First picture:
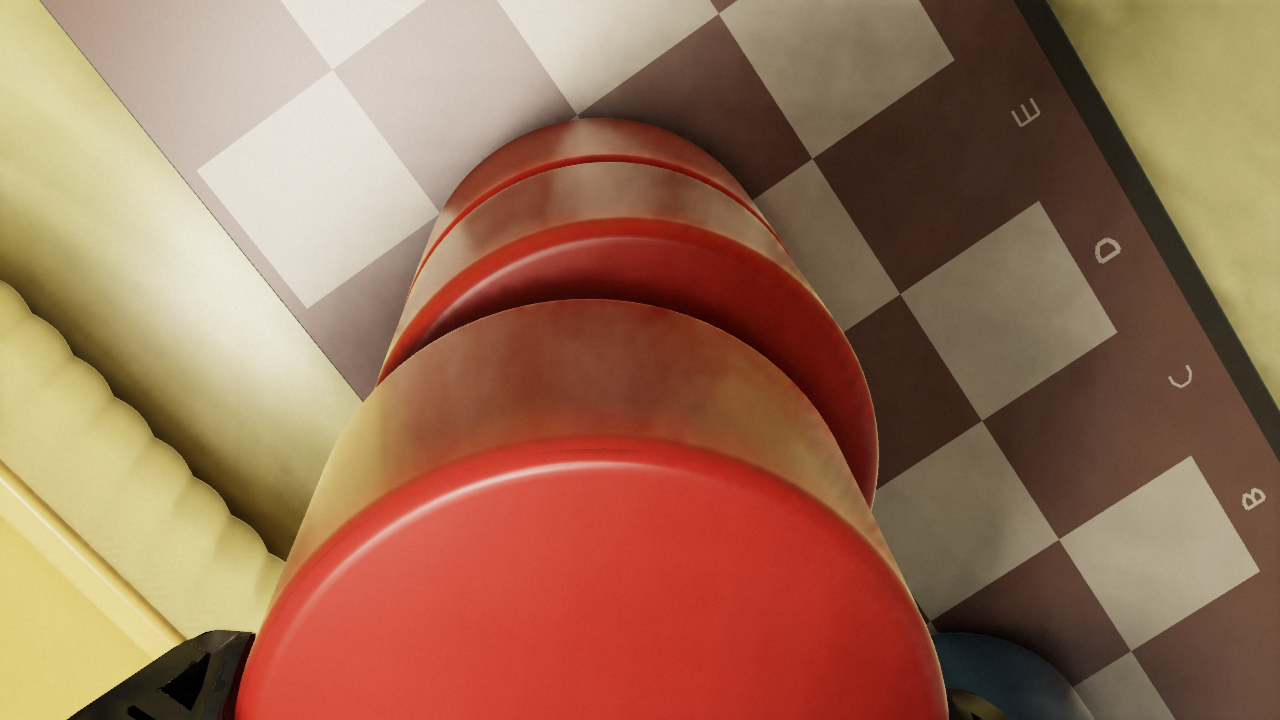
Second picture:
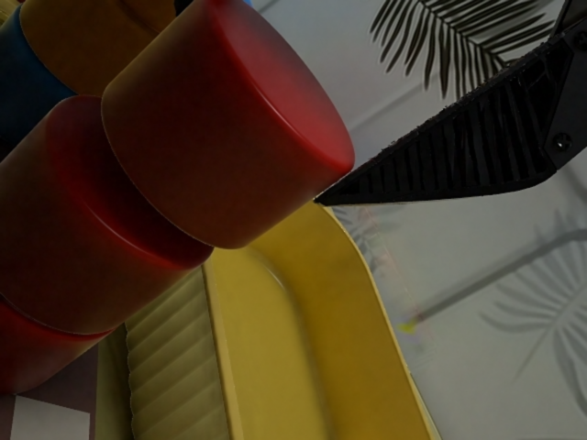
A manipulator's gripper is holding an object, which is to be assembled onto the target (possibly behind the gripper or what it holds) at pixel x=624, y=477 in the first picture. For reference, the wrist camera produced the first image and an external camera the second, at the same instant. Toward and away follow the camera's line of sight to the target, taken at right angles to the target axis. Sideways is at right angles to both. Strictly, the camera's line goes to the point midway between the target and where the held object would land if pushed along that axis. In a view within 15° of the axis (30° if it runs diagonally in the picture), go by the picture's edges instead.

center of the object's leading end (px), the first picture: x=587, y=554
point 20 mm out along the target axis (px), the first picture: x=635, y=561
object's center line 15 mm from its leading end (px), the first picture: x=590, y=631
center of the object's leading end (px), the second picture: x=183, y=165
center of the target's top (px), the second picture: x=144, y=176
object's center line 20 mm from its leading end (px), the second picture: x=238, y=118
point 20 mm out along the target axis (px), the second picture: x=197, y=129
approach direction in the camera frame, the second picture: [-0.75, 0.54, 0.38]
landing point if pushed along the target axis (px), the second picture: x=162, y=183
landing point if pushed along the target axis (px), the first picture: x=585, y=520
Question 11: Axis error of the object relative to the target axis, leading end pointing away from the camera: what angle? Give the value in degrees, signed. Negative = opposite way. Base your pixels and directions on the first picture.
-1
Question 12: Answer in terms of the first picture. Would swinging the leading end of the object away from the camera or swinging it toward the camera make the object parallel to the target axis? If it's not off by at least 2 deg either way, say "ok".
ok
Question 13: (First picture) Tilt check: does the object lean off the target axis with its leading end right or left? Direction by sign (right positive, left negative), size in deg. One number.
+1
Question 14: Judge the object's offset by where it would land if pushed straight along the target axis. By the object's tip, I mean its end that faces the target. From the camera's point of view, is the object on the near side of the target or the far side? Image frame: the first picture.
The far side.
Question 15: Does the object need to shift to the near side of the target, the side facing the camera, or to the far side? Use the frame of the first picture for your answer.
near
